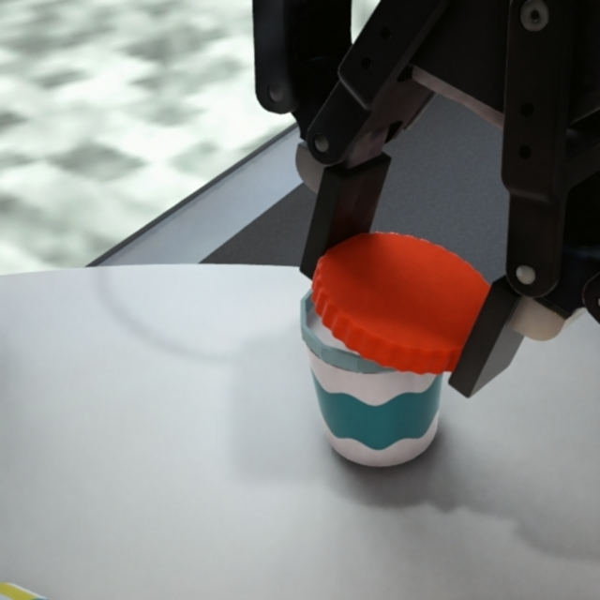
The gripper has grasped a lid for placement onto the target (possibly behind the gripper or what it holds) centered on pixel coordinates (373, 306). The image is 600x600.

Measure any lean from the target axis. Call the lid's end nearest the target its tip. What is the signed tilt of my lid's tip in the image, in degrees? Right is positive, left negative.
-17°

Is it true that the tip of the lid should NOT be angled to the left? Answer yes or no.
yes

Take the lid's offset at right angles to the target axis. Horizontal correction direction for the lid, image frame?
left

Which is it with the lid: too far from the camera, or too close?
Too close to the camera, 16.4 mm.

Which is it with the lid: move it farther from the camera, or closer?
Move it farther from the camera, 16.4 mm.

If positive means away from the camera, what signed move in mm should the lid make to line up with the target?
+16.4 mm
